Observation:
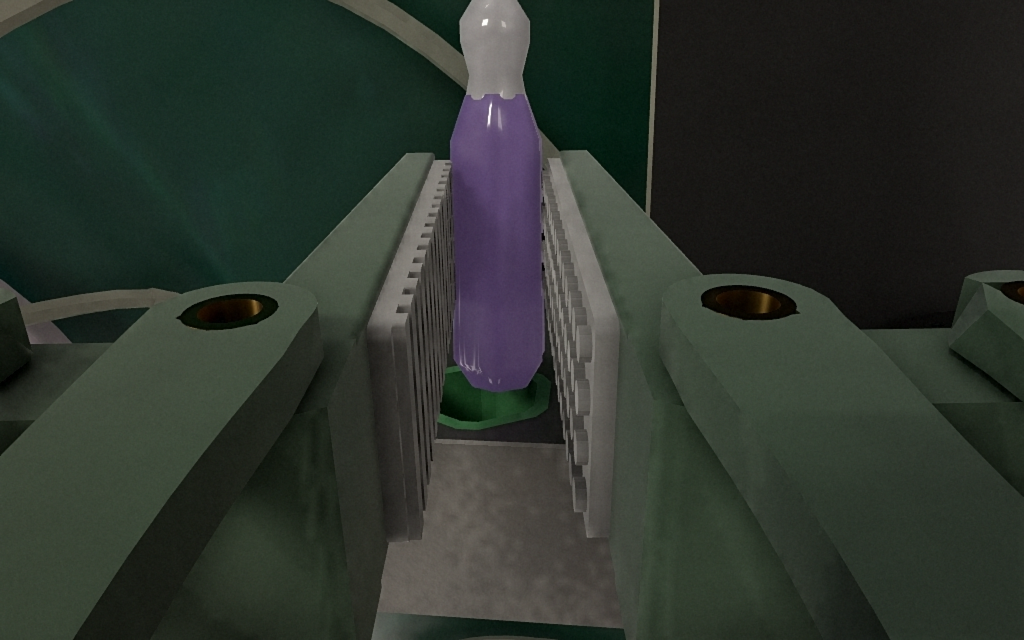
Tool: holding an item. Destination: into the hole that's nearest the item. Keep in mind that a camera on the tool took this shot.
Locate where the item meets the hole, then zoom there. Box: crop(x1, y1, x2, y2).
crop(310, 0, 830, 520)
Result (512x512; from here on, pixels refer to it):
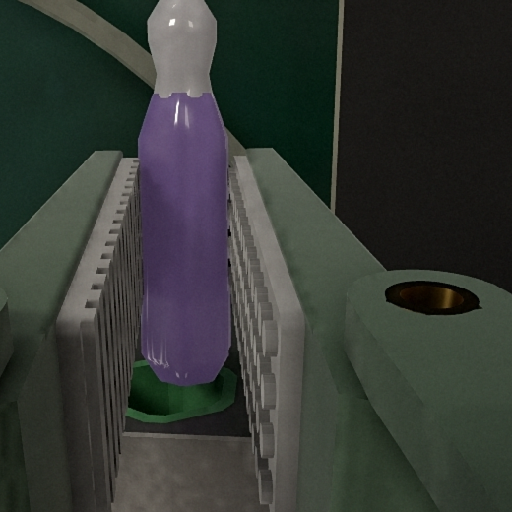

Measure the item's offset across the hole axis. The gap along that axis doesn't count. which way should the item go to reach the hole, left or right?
left

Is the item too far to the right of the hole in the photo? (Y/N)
Y

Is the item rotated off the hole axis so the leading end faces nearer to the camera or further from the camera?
Nearer

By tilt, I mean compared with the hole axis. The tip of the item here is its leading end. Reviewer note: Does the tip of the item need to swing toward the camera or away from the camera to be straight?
The tip needs to swing 7° away from the camera.
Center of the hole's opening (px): (166, 386)
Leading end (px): (187, 375)
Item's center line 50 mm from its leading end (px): (183, 80)
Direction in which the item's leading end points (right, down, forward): [0.01, 0.97, 0.25]
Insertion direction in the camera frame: [0.01, 0.93, 0.36]
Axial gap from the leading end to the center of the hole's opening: 2.4 mm
